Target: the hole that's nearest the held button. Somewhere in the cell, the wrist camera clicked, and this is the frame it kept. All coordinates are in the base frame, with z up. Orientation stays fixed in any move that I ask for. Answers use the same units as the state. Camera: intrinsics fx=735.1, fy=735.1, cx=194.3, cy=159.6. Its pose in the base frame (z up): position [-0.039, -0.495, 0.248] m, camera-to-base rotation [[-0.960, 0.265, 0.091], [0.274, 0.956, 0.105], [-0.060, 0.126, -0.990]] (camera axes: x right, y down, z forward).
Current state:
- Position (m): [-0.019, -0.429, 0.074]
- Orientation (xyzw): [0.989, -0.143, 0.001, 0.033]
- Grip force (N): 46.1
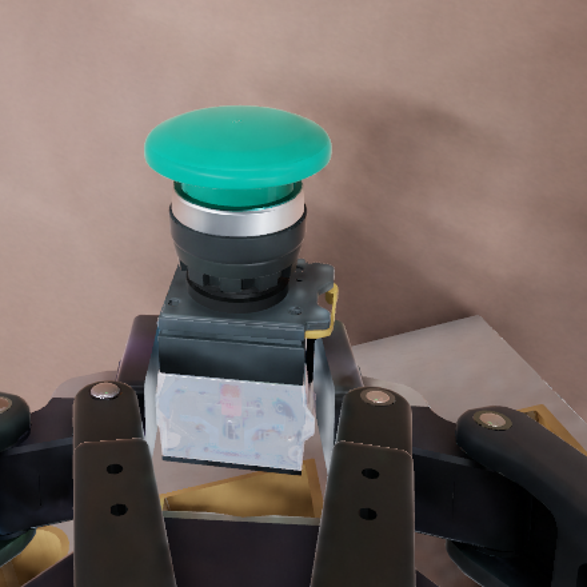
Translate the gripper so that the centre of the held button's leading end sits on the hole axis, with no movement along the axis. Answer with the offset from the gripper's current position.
[0.006, 0.000, 0.007]
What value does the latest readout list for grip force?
46.1 N
